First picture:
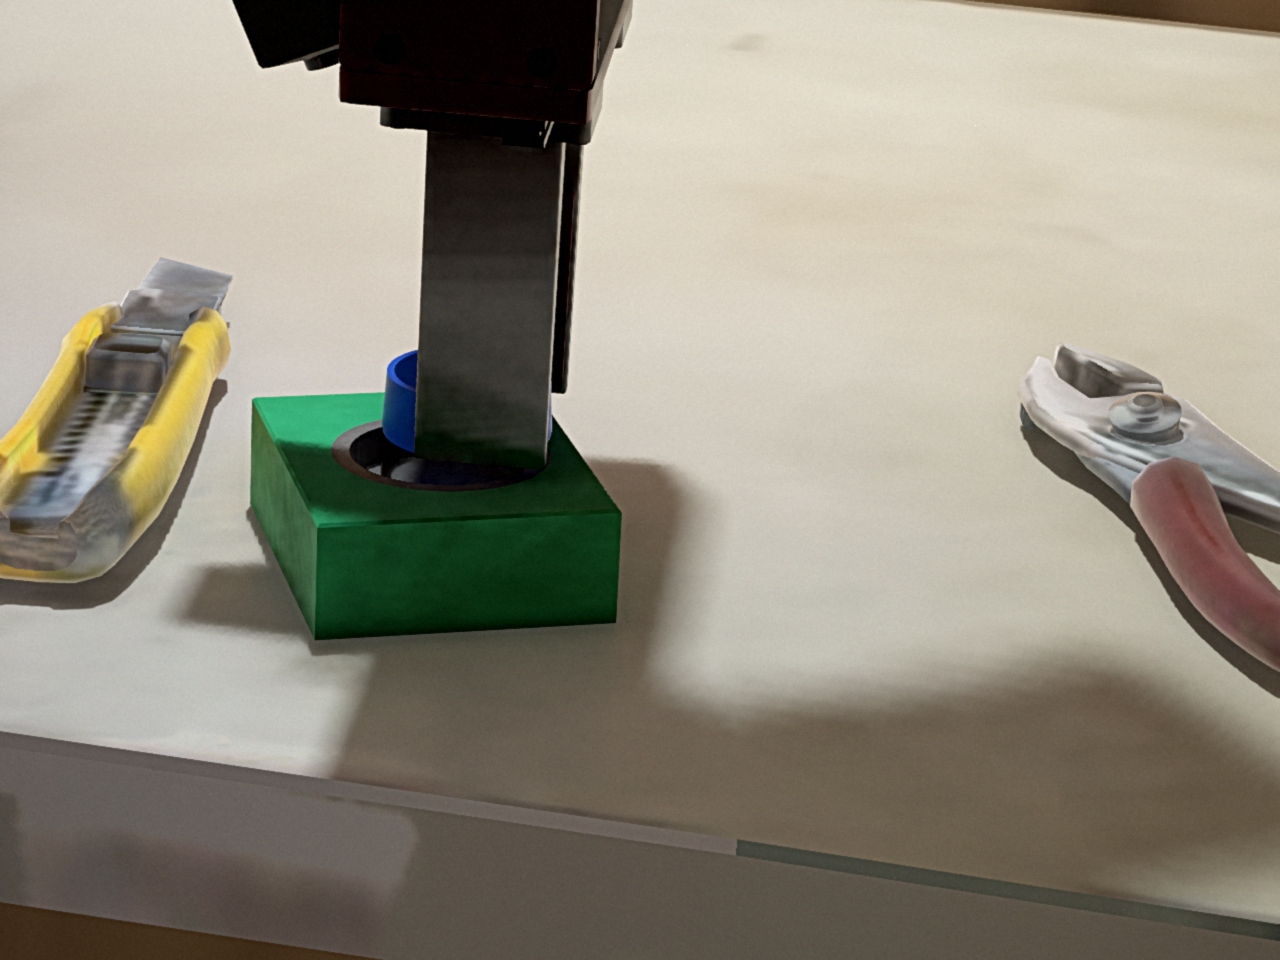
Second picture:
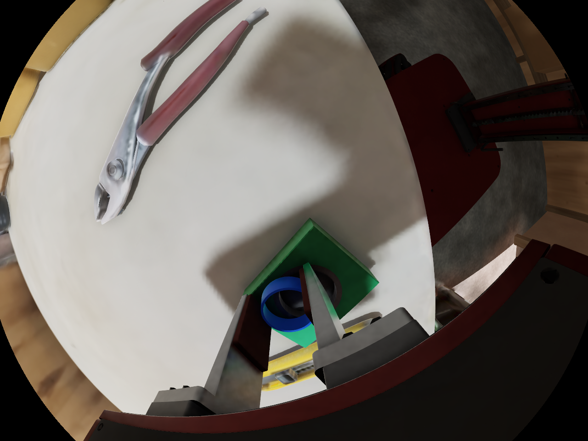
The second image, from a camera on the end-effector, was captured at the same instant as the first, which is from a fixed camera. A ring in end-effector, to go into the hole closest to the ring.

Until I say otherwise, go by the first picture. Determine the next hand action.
Move the ring 4.8 mm left and 10.8 mm closer to the camera. Then push it straight in.
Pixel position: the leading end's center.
(466, 431)
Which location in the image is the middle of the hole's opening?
(441, 452)
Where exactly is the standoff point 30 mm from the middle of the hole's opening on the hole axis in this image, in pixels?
(446, 303)
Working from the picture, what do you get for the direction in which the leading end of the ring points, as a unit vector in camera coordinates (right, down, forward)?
[-0.05, 0.93, 0.36]
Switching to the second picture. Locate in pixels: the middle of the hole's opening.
(308, 295)
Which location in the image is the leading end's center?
(289, 299)
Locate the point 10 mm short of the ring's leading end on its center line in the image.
(289, 309)
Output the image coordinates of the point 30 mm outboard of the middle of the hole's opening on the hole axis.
(312, 327)
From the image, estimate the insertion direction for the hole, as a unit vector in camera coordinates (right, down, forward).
[-0.02, -0.22, 0.98]
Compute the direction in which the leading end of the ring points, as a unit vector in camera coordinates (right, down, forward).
[-0.03, -0.21, 0.98]
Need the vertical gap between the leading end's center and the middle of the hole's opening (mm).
0.5
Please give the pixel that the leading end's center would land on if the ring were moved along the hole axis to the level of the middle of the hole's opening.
(289, 299)
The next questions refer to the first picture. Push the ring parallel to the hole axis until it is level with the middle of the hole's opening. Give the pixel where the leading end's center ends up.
(466, 433)
